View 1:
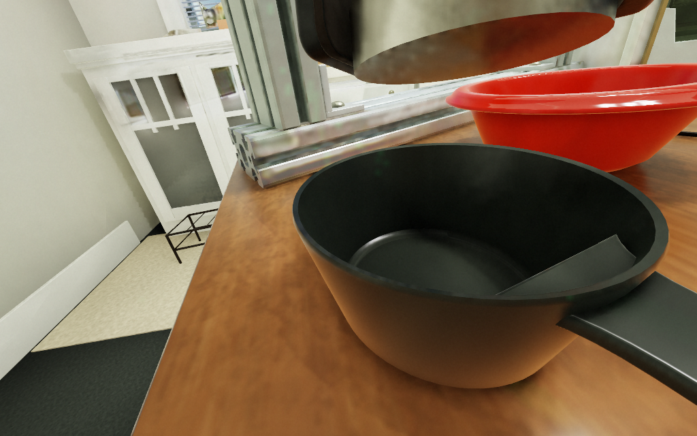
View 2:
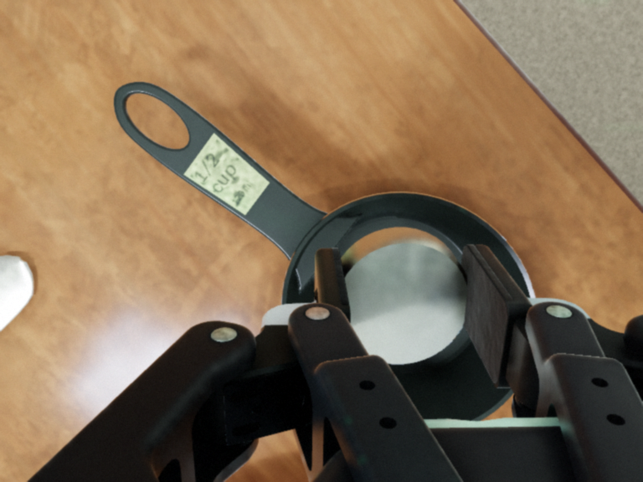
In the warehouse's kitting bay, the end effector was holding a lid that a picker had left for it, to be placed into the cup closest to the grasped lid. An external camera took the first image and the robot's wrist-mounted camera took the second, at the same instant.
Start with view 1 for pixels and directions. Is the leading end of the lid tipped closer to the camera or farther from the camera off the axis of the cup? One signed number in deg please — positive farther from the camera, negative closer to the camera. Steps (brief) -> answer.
If it were straight, the lid would be seen about 88° from end-on
It's seen about 100° from end-on
Its back end leans 100 - 88 = 12° farther from the camera, so its leading end points closer to the camera
So: -12
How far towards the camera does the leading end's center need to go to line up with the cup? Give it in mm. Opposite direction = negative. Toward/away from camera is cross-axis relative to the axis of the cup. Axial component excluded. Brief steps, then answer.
View 1: leading end at [463, 61], cup at [437, 184]
View 2: leading end at [396, 290], cup at [409, 317]
Let g be the gap along the axis, d the offset away from view 1's camera, and s the offset to the right in view 1
s ≈ 4.0 mm
In view 1 it looks 21.1 mm out along the axis: 0.92 g + 0.39 d - 0.01 s = 21.1
In view 2 it looks -8.6 mm out along the axis: 0.28 g + 0.94 d - 0.19 s = -8.6
Solving: g = 30.3 mm, d = -17.4 mm
So: -17.4
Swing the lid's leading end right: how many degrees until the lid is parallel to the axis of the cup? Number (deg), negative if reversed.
-2
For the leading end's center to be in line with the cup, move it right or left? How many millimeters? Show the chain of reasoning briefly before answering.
Leading end at [463, 61], cup at [437, 184]
Gap along the axis ≈ 30.2 mm
Pushed straight in, it lands at [452, 214]
Its miss has a component of 16.6 px right
Scale that way ≈ 4.17 px/mm
Offset = 16.6 / 4.17 = 4.0 mm
So: 4.0 mm left
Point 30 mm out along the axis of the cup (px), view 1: [441, 63]
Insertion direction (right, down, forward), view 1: [0.12, 0.87, 0.48]
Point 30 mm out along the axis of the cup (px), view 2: [420, 344]
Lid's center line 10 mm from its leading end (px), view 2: [402, 305]
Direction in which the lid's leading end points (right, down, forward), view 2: [-0.04, -0.33, 0.94]
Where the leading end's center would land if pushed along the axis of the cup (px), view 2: [389, 270]
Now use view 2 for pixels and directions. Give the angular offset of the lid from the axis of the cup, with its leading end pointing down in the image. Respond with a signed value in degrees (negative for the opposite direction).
-11
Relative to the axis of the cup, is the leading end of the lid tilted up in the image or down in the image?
Up
